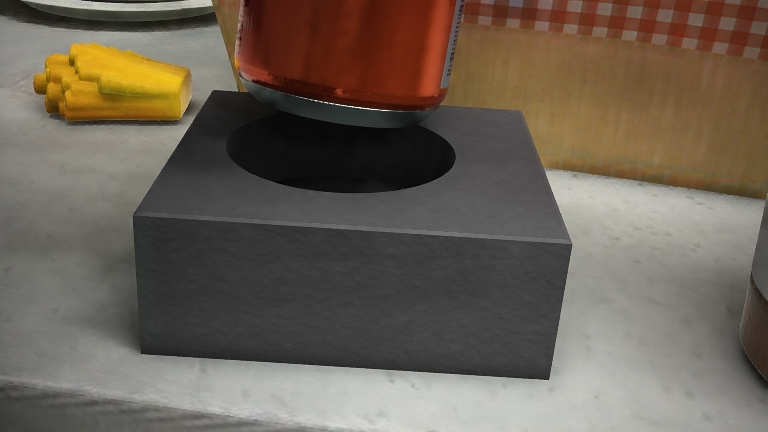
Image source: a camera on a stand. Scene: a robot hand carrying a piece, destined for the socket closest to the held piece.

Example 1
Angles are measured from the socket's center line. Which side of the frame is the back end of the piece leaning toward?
Right
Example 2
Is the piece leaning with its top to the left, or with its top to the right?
Top to the right
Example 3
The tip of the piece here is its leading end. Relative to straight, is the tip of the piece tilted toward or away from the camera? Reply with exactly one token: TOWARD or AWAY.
TOWARD
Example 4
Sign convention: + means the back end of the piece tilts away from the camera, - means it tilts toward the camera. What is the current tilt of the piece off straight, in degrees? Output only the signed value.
+8
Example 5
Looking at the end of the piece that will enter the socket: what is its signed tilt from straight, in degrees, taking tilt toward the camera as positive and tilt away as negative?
8°
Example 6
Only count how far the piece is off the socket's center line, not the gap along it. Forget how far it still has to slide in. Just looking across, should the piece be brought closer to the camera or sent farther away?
closer
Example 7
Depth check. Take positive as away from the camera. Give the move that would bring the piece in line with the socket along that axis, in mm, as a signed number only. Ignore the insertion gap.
-17.2
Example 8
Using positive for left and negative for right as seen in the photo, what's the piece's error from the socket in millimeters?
+2.1 mm
